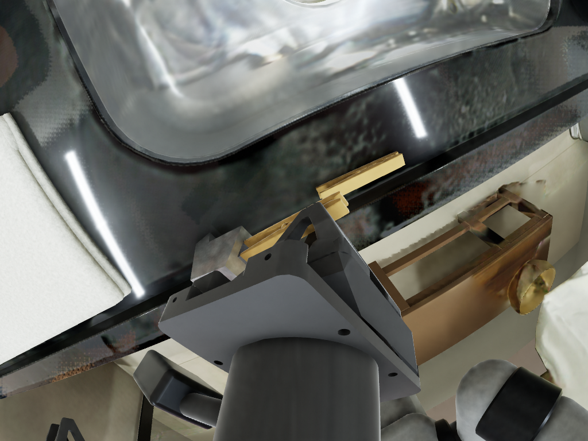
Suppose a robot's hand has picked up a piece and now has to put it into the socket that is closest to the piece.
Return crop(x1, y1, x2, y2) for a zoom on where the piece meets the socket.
crop(230, 210, 330, 310)
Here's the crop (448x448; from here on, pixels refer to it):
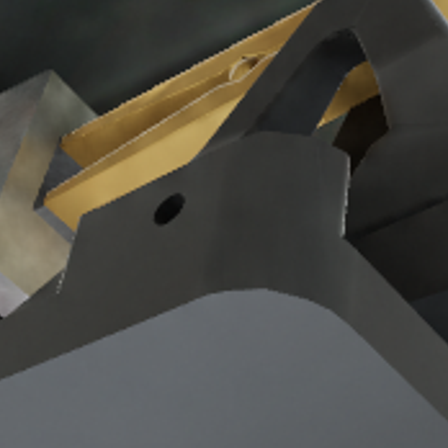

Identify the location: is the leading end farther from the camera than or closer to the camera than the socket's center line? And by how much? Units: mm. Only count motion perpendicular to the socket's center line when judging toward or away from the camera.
0.6 mm closer

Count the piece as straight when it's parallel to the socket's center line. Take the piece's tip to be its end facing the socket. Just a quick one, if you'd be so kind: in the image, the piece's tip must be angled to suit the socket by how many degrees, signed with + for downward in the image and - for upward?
-4°

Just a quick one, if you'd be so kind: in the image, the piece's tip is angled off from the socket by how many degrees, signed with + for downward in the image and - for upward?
+4°

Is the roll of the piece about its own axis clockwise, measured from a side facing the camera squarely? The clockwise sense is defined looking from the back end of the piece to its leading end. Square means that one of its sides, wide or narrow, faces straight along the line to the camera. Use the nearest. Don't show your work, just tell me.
no

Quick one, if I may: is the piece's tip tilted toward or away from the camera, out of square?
Toward

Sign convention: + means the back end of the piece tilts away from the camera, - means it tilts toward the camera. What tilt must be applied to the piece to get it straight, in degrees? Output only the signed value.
-4

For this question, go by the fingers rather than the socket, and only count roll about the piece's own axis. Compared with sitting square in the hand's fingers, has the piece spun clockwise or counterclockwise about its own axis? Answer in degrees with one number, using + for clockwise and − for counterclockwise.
-2

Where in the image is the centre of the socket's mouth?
(70, 194)

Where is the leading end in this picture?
(75, 190)

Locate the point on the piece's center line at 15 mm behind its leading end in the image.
(147, 152)

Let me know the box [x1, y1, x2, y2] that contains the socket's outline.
[31, 136, 105, 253]

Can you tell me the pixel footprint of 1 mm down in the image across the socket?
6.4

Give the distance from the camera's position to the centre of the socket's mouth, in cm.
21.7 cm

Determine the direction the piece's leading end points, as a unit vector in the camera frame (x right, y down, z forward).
[-0.80, 0.43, 0.42]

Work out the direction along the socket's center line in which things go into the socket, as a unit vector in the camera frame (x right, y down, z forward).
[-0.80, 0.36, 0.49]

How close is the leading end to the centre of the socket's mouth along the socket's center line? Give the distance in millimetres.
1.8 mm

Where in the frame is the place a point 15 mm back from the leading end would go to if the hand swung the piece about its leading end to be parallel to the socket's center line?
(146, 160)

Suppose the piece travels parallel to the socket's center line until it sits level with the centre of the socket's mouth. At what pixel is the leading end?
(67, 193)
